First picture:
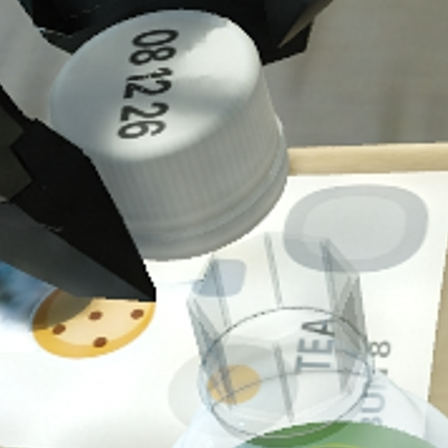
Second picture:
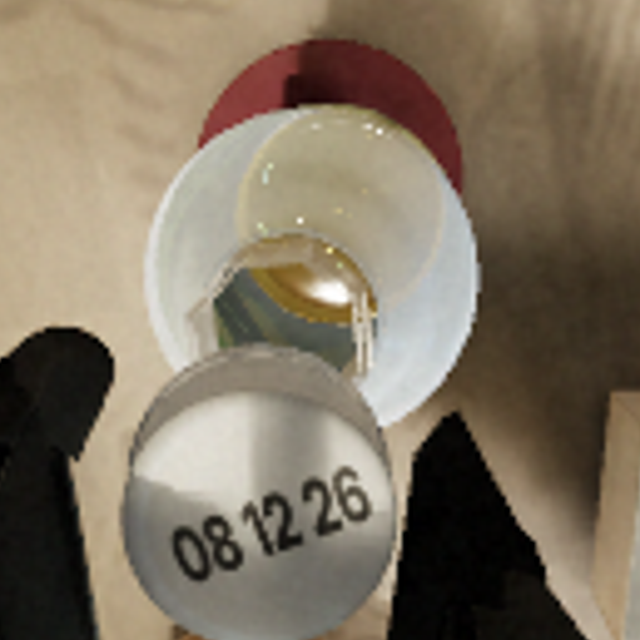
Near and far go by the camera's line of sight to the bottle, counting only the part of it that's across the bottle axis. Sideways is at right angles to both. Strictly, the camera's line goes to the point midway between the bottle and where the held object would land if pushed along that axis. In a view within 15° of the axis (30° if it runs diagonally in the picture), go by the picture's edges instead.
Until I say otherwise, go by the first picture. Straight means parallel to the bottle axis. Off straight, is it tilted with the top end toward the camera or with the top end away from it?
Top toward
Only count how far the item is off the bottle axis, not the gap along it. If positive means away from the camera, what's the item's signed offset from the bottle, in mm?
+7 mm
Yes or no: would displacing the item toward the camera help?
Yes
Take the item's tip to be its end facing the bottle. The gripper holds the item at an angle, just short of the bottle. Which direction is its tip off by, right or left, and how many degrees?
Right, 3 degrees
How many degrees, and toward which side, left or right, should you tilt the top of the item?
3 degrees, right
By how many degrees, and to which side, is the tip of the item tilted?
3° to the right
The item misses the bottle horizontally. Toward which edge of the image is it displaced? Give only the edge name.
left
